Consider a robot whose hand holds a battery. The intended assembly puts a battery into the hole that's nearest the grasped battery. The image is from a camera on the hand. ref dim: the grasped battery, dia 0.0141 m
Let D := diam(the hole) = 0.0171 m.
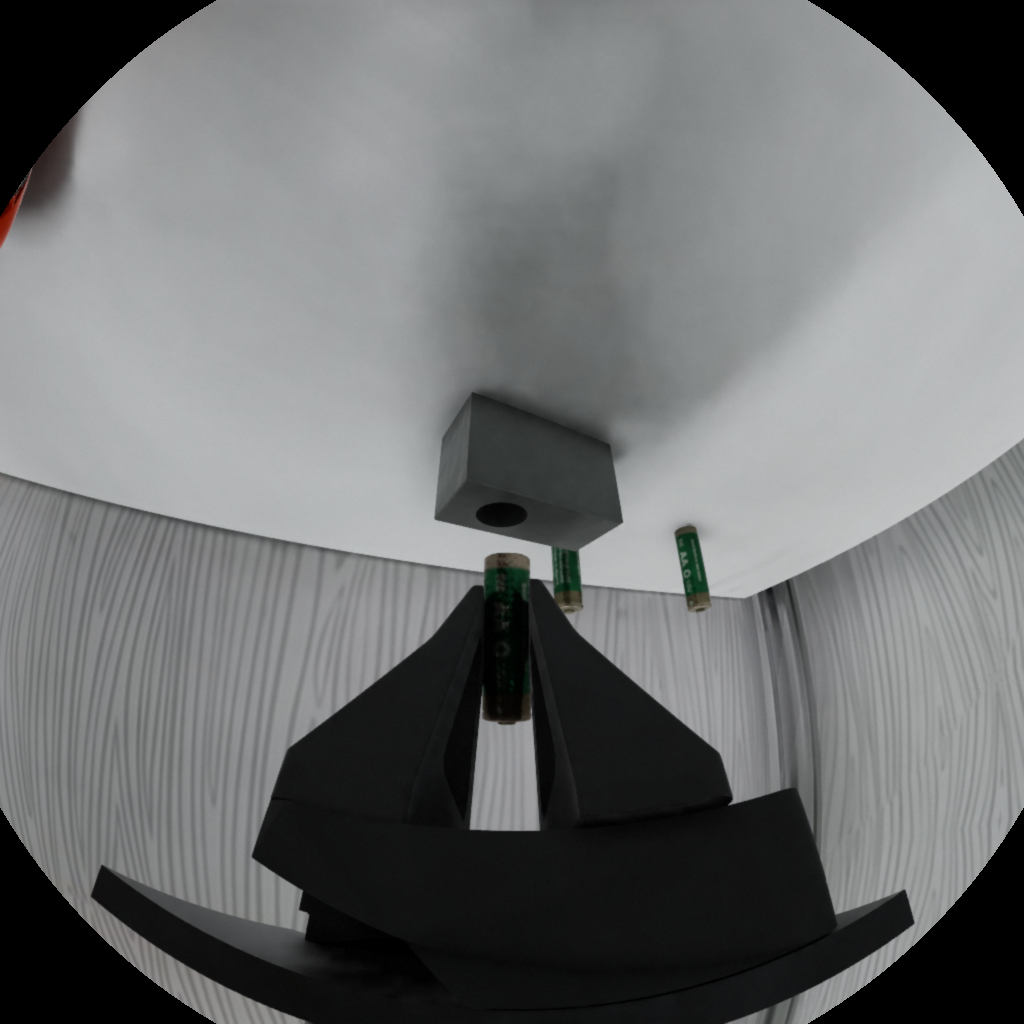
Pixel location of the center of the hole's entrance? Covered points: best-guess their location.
[501, 515]
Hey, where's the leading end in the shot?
[507, 557]
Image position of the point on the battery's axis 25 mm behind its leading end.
[506, 638]
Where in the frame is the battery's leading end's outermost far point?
[506, 563]
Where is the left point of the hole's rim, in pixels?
[475, 515]
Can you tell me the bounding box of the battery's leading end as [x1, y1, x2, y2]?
[484, 550, 529, 563]
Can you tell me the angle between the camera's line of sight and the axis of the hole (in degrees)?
62
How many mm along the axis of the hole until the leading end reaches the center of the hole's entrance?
15.9 mm
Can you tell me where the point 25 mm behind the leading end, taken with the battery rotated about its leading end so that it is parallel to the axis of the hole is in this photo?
[507, 637]
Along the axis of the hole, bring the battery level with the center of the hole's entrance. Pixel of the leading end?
[506, 512]
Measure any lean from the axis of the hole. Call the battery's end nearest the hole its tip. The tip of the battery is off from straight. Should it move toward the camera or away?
away
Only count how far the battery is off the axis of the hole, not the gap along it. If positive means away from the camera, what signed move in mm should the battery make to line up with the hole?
+2.1 mm
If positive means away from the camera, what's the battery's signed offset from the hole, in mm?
-2.1 mm
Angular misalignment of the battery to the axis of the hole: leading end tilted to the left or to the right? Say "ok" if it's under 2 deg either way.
ok
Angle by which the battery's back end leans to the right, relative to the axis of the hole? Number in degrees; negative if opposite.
-1
